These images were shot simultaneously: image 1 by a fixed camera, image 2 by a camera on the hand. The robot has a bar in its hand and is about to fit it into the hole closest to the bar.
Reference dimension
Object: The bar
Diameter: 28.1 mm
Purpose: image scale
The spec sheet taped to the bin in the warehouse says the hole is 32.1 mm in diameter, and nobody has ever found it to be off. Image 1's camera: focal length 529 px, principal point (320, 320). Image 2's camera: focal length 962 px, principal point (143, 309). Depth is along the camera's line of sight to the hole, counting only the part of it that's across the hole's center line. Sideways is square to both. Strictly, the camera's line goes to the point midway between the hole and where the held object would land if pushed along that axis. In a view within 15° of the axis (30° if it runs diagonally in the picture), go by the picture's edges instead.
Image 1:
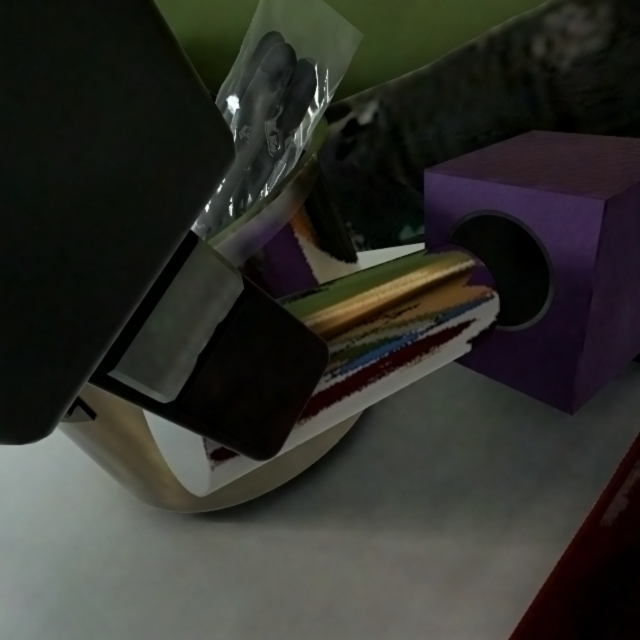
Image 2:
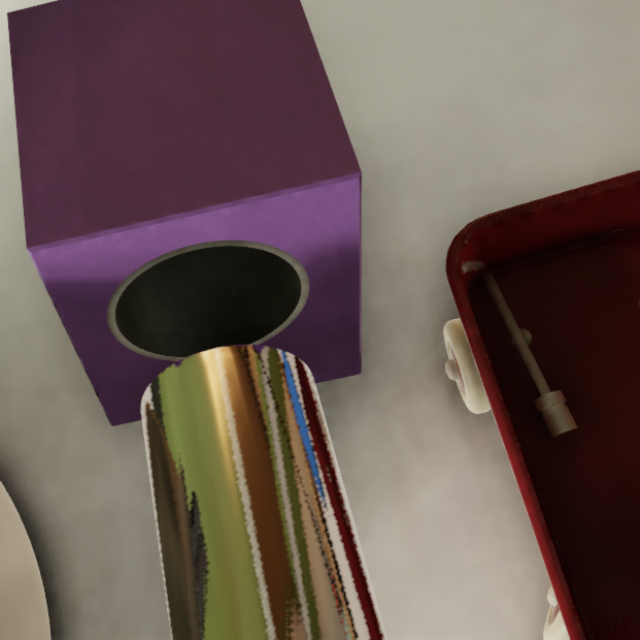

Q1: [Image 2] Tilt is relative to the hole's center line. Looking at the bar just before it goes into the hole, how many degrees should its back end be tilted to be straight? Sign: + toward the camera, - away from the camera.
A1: -5.5°
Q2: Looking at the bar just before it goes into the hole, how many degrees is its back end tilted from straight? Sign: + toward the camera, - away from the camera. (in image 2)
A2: +5.5°
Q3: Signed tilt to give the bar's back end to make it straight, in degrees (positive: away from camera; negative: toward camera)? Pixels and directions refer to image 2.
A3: +5.5°
